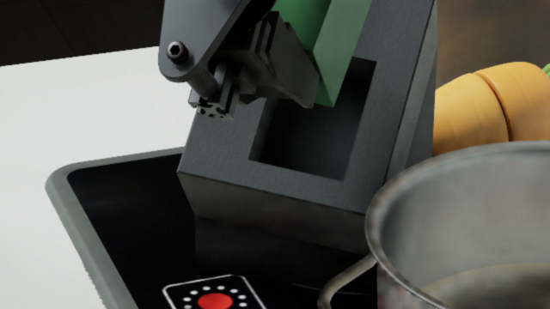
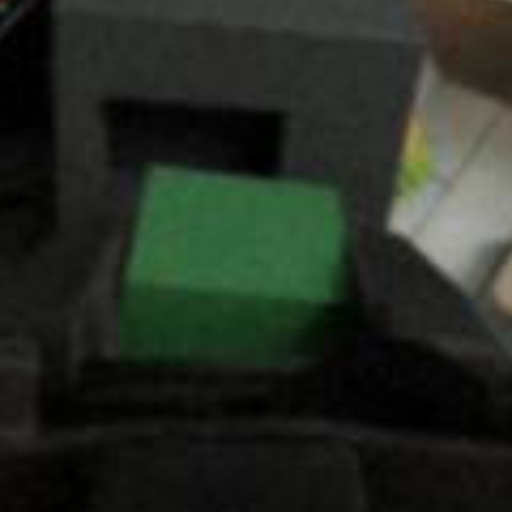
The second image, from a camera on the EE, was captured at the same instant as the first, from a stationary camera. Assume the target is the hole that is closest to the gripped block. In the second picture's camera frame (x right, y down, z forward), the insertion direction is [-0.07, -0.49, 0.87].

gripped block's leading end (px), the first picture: (312, 44)
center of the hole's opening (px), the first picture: (312, 110)
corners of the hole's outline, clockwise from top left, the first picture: (283, 41), (377, 61), (343, 181), (247, 159)
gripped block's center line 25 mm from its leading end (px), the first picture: (298, 4)
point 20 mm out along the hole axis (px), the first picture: (307, 84)
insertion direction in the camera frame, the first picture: [0.10, 0.37, 0.92]
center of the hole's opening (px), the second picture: (189, 162)
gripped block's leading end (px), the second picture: (235, 231)
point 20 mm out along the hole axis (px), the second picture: (182, 216)
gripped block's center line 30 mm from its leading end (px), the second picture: (232, 328)
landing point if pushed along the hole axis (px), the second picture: (237, 162)
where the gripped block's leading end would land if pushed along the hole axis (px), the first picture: (318, 78)
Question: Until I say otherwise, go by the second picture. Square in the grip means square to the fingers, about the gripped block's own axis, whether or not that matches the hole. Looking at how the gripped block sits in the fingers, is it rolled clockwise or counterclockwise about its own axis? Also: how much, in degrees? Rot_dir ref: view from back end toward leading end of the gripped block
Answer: clockwise, 7°
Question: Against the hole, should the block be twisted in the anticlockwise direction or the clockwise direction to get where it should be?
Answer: anticlockwise
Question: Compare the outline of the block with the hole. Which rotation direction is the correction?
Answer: Counterclockwise
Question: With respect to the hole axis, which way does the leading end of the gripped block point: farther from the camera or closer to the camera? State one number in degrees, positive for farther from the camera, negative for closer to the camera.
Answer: 5
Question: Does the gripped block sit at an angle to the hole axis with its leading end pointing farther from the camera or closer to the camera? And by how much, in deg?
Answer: farther, 5°
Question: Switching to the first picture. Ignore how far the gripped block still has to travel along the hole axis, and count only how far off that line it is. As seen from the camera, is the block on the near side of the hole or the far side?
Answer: far
